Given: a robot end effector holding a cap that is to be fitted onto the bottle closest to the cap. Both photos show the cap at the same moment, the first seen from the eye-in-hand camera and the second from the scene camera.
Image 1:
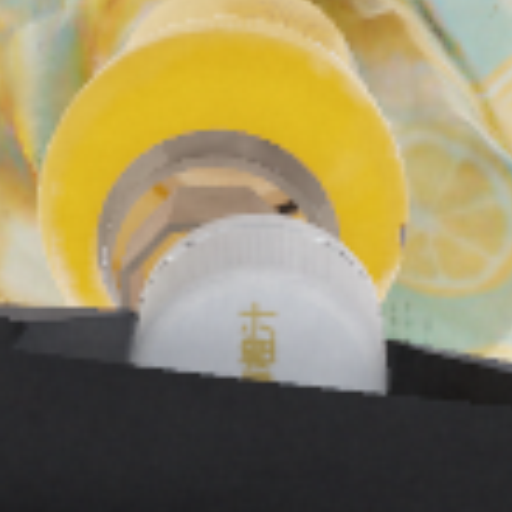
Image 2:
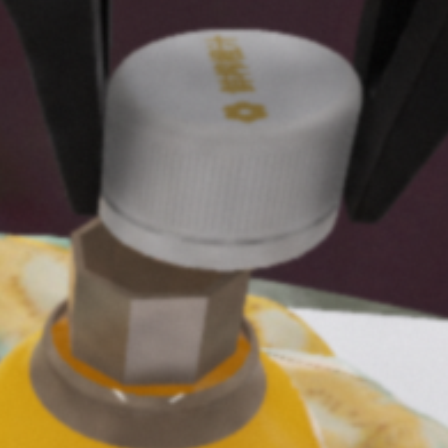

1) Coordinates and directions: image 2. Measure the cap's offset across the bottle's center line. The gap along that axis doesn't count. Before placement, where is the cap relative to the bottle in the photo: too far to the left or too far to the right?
It's too far to the right.
